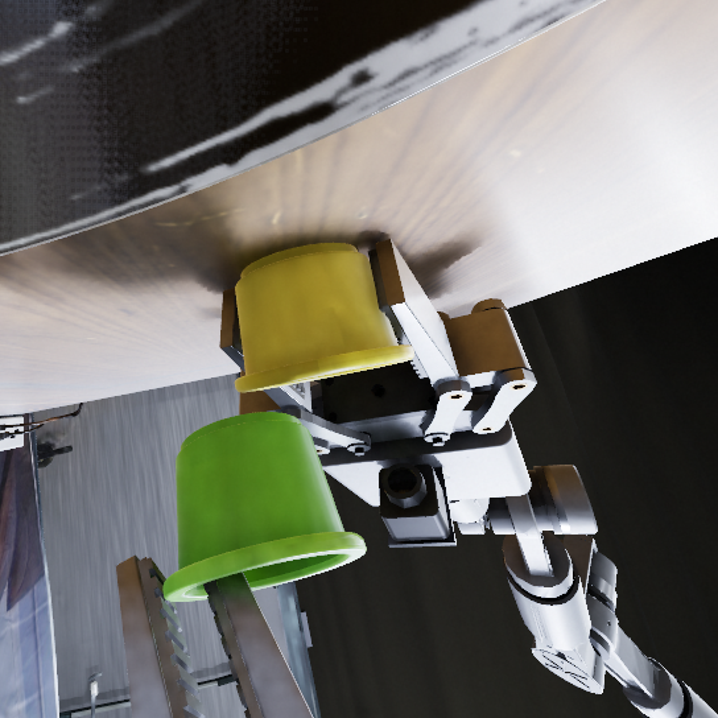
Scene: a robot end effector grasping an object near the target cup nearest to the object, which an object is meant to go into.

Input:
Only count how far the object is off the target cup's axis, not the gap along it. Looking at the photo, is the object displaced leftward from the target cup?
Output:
Yes
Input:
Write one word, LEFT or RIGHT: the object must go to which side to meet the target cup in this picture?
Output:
RIGHT
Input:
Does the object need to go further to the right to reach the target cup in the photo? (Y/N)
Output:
Y
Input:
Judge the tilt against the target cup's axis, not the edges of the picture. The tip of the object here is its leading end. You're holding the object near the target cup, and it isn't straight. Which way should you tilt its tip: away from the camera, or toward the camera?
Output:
toward
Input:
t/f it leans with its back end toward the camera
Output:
true
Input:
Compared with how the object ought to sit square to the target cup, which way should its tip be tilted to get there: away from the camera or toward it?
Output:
Toward it
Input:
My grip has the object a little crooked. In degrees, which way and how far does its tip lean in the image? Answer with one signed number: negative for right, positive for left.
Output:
3°
